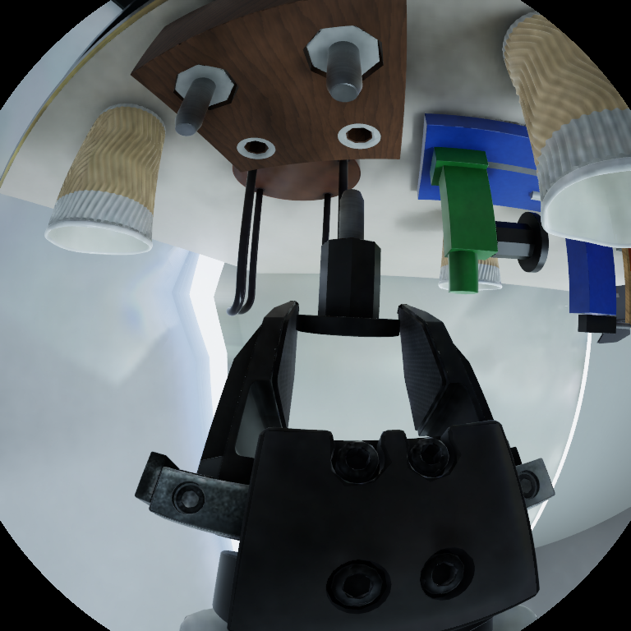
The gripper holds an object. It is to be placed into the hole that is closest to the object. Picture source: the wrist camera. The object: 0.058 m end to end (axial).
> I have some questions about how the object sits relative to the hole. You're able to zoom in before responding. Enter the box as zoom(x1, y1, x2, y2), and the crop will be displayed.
zoom(240, 110, 440, 310)
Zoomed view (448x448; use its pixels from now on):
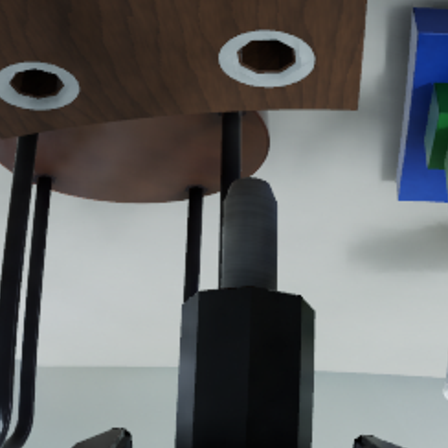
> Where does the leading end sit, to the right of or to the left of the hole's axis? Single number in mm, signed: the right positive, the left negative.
-3
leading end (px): (250, 185)
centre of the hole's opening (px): (266, 60)
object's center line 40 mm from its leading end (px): (245, 394)
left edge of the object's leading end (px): (228, 184)
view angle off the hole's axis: 51 deg
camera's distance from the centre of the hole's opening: 13.1 cm
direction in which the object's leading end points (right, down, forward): [0.05, -1.00, 0.00]
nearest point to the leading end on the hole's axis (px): (269, 186)
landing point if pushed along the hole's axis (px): (250, 58)
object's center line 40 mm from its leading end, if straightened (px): (246, 395)
